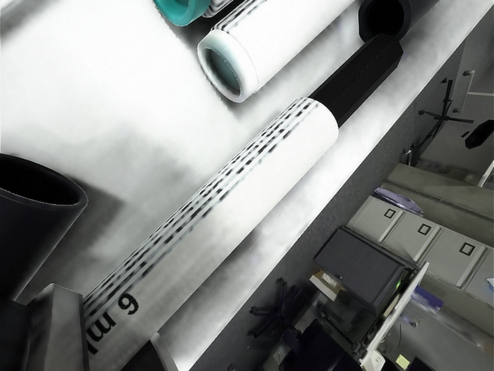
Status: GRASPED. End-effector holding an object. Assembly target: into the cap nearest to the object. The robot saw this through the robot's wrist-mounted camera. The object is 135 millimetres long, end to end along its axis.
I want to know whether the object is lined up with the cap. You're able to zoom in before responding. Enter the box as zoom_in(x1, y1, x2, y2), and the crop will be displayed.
zoom_in(254, 0, 494, 240)
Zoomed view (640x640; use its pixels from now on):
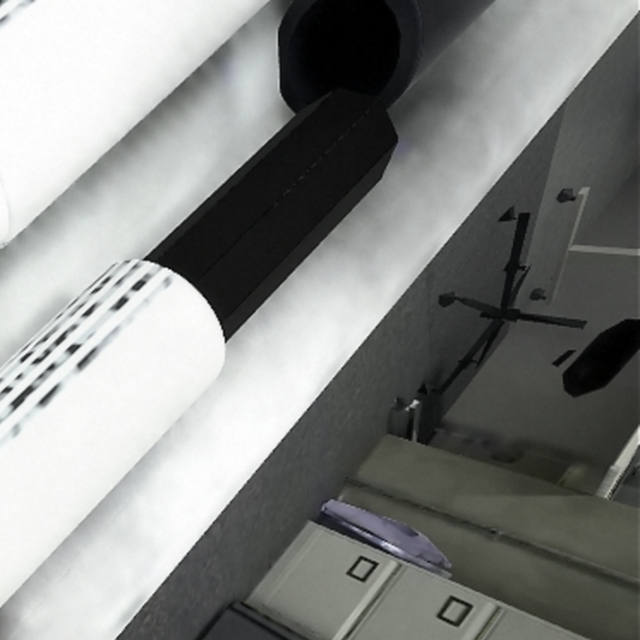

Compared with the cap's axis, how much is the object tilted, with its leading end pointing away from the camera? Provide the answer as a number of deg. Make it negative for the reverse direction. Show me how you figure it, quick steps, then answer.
Leading end at [339, 145]
50 mm back along its center line: [92, 390]
If it were straight, that would be at [84, 390]
The difference has a component of 5.2 px closer to the camera
At about 4.14 px/mm, that's 5.2 / 4.14 = 1.3 mm
Its tail end leans asin(1.3 / 50) = 1° that way, so its leading end points farther from the camera
Final answer: 1

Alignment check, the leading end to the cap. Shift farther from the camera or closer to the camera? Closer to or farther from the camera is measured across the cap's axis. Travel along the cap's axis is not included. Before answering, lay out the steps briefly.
Leading end at [339, 145], cap at [341, 54]
Gap along the axis ≈ 13.7 mm
Pushed straight in, it lands at [398, 89]
Its miss has a component of 22.2 px closer to the camera
Scale that way ≈ 8.53 px/mm
Offset = 22.2 / 8.53 = 2.6 mm
Final answer: farther
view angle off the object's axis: 36°
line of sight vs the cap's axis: 34°
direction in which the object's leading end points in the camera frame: [0.69, -0.68, 0.23]
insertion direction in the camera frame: [0.71, -0.68, 0.21]
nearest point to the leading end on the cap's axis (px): [282, 107]
